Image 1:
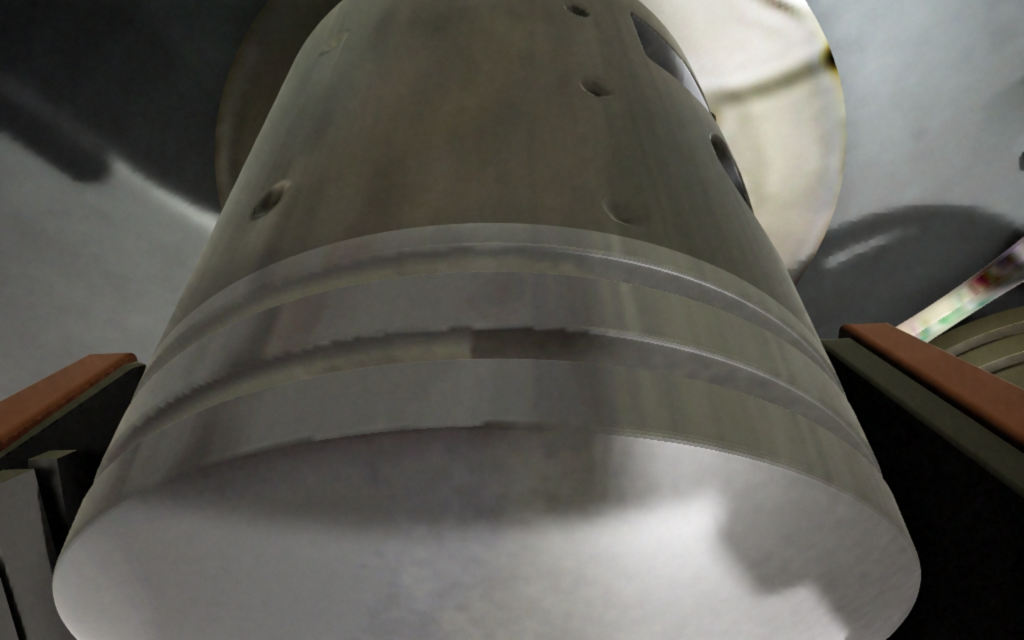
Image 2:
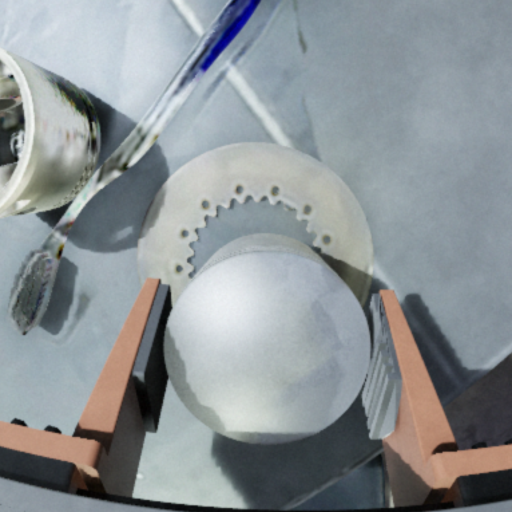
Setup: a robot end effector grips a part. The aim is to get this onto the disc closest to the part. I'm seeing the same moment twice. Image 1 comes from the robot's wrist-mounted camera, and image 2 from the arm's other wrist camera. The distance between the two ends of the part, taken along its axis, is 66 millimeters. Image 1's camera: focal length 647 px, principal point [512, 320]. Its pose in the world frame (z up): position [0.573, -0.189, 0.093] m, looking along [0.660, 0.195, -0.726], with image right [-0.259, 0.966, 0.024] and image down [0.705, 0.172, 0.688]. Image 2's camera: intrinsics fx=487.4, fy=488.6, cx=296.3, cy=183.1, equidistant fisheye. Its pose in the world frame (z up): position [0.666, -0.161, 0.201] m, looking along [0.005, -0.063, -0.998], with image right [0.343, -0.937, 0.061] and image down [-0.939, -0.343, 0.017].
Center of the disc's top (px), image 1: [530, 231]
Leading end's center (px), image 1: [494, 178]
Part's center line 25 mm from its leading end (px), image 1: [494, 308]
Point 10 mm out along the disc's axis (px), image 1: [533, 270]
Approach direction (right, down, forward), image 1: [-0.02, -0.69, 0.73]
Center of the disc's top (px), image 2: [254, 263]
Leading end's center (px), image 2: [265, 305]
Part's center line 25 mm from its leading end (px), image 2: [266, 321]
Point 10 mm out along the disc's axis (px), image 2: [254, 268]
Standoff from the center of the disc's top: 0.8 cm
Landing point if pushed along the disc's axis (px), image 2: [265, 300]
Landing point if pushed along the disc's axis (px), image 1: [493, 148]

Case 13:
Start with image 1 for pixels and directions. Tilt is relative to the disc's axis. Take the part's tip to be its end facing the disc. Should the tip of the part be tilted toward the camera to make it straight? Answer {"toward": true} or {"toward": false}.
{"toward": false}

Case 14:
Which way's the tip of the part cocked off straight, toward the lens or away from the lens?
Toward

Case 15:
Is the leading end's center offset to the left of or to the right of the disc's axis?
Left

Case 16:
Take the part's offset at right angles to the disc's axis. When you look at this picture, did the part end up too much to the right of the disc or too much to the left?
left

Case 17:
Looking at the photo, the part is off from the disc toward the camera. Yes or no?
Yes

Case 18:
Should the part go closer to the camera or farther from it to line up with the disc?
Farther

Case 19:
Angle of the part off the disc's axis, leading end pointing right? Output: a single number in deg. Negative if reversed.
0
